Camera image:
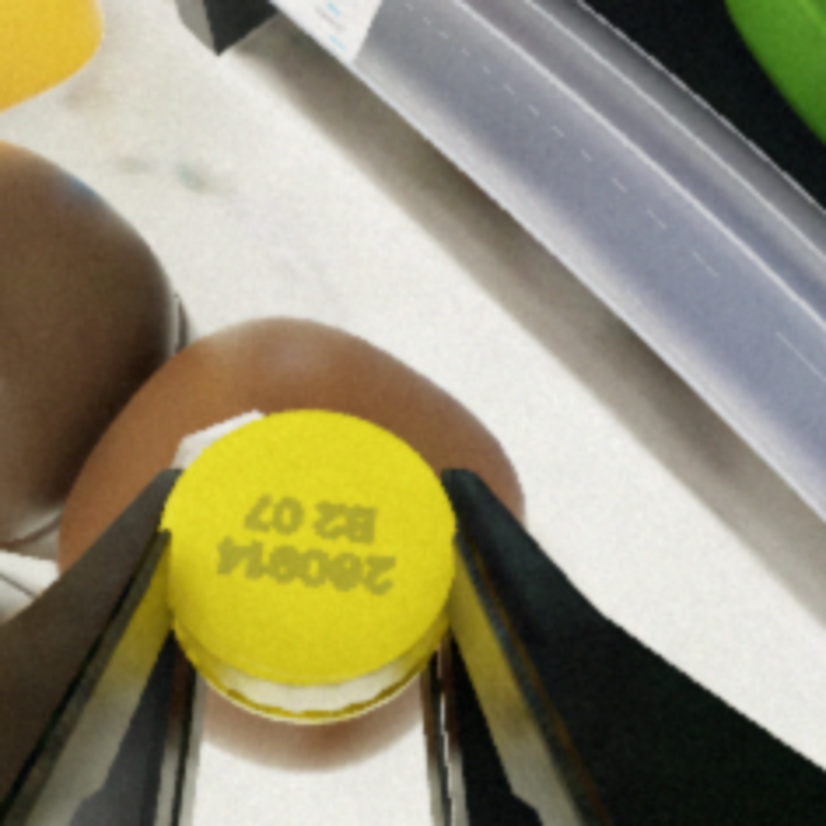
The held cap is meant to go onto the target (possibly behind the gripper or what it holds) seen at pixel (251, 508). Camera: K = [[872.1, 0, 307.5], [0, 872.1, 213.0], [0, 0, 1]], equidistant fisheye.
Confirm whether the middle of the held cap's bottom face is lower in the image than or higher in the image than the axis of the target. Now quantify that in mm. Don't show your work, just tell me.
Lower, 10.1 mm

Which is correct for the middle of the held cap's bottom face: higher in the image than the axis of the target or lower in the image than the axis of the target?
Lower

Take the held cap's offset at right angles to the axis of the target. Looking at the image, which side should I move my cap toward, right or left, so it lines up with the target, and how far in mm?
Left, 7.7 mm

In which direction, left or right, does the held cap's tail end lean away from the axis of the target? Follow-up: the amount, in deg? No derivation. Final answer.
Right, 1.9 degrees

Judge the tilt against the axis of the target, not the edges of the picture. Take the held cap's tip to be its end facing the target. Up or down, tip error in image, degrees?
Down 16.3°

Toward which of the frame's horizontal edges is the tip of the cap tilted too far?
Toward the bottom edge

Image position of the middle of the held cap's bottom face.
(309, 588)

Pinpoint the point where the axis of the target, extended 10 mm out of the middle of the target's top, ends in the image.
(241, 500)

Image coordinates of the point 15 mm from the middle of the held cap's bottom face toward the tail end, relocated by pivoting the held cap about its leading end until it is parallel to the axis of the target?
(302, 586)

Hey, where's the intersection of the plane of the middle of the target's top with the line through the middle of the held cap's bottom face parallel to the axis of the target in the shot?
(313, 588)
